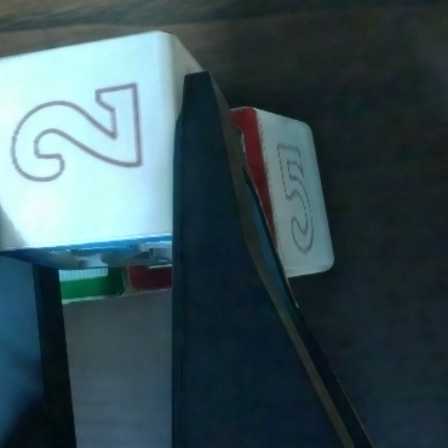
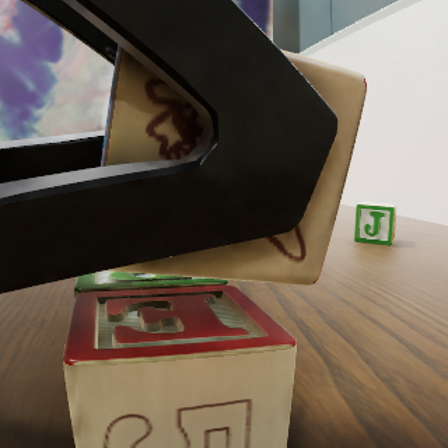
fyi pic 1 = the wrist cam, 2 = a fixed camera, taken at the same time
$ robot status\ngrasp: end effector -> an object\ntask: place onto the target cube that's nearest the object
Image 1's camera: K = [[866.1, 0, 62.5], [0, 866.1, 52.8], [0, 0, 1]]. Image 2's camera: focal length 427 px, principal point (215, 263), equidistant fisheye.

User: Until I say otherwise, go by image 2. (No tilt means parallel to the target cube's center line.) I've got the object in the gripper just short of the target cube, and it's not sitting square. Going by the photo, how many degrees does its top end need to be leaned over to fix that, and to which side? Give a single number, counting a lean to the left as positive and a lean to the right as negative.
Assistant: 9°

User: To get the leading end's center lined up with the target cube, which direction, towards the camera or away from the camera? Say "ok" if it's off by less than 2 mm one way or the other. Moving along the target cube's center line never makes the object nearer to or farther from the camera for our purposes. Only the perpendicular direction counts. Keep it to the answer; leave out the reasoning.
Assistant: Towards

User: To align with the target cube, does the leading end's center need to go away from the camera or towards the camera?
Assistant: Towards

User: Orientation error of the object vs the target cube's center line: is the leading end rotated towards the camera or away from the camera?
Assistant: Away

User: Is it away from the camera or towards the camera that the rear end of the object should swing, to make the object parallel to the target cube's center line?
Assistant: Away
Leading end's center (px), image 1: (140, 177)
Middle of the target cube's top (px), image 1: (191, 200)
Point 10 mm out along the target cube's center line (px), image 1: (165, 199)
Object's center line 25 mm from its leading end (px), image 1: (89, 146)
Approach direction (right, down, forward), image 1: [0.55, 0.16, 0.82]
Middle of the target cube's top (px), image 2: (169, 313)
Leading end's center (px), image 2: (191, 242)
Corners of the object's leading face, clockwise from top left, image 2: (99, 206), (253, 222), (315, 291), (90, 275)
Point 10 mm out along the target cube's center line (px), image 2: (168, 247)
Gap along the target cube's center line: 10.0 mm
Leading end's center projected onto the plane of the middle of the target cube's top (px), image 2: (191, 303)
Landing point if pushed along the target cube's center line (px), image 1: (165, 180)
